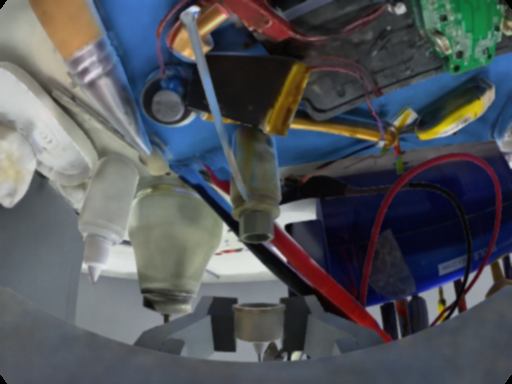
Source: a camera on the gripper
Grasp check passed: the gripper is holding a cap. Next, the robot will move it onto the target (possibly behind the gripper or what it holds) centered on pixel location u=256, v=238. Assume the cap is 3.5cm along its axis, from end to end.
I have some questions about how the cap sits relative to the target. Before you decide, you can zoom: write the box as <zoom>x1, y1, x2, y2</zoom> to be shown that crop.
<zoom>140, 180, 340, 380</zoom>
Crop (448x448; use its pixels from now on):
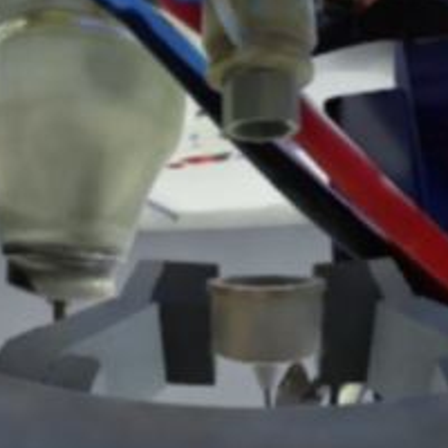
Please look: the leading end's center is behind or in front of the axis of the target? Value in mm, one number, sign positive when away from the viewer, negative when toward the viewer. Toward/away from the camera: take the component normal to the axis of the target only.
1.9
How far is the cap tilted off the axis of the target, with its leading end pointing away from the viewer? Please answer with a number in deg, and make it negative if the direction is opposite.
-7
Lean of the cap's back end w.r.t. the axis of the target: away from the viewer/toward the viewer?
Away
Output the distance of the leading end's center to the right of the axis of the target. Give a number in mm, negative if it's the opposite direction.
-0.2
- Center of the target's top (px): [262, 130]
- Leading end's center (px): [266, 281]
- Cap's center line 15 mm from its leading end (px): [266, 365]
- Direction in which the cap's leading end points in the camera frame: [-0.01, -0.92, 0.39]
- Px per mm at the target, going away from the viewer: 1.8
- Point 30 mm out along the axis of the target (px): [268, 303]
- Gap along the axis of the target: 26.3 mm
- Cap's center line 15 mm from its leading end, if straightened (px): [269, 367]
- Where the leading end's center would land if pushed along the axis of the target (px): [261, 133]
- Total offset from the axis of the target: 1.9 mm
